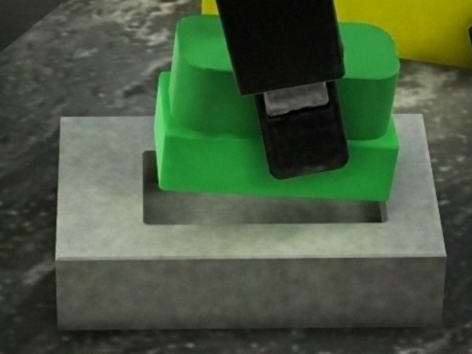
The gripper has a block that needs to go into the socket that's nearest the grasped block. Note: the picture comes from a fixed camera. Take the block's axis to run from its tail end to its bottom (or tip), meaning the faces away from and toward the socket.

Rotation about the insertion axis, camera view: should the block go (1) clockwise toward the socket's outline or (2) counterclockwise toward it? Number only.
1
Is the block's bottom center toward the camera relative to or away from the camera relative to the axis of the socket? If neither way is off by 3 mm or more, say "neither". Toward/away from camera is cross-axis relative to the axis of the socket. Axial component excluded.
neither
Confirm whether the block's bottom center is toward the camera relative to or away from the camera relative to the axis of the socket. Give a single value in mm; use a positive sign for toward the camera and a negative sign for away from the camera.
-1
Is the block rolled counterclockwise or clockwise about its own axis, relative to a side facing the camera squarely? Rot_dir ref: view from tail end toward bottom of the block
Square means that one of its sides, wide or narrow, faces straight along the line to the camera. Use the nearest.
Counterclockwise
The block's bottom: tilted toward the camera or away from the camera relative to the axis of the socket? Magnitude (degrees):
Toward, 1.1°
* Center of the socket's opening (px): [263, 185]
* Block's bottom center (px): [270, 163]
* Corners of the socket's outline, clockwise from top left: [142, 150], [378, 148], [388, 222], [143, 225]
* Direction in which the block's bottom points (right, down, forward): [-0.10, 0.82, 0.56]
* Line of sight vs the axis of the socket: 53.7°
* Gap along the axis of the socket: 7 mm
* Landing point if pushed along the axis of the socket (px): [269, 183]
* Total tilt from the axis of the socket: 5.9°
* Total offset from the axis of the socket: 2 mm
